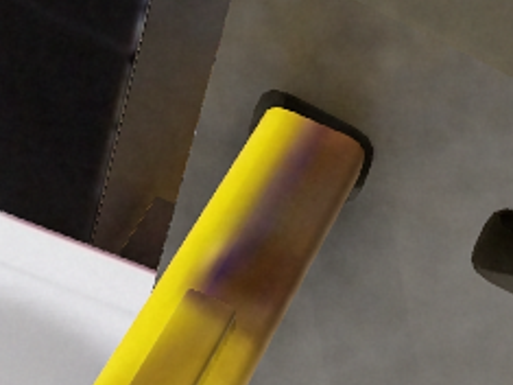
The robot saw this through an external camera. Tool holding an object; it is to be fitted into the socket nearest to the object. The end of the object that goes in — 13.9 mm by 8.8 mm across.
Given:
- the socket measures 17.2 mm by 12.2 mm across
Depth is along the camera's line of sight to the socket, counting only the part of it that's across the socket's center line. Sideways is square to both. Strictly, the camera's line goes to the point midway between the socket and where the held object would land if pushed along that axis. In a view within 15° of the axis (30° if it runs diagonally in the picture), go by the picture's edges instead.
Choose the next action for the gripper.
Tilt the object's back end 7.2 degrees left and 5.6 degrees toward the camera, pivoting on its leading end. Shift the object 3.8 mm away from the camera. Then slide it straight in.

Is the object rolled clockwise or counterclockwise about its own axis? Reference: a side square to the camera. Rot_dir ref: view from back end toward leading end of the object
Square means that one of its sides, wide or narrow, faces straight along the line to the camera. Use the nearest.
counterclockwise

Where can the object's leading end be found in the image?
(316, 138)

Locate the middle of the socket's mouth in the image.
(309, 146)

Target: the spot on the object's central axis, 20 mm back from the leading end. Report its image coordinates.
(256, 240)

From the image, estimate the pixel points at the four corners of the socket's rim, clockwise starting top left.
(263, 80), (381, 140), (353, 211), (241, 152)

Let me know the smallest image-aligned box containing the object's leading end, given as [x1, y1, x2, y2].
[268, 103, 364, 173]

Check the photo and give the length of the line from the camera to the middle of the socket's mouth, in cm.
17.8 cm

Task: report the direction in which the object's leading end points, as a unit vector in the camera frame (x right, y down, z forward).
[0.36, -0.68, 0.64]

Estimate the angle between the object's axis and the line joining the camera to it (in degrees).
43.6 degrees

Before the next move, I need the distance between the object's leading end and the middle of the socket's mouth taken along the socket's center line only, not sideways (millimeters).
2.6 mm

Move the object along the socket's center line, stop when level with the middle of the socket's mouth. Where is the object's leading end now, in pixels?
(324, 129)
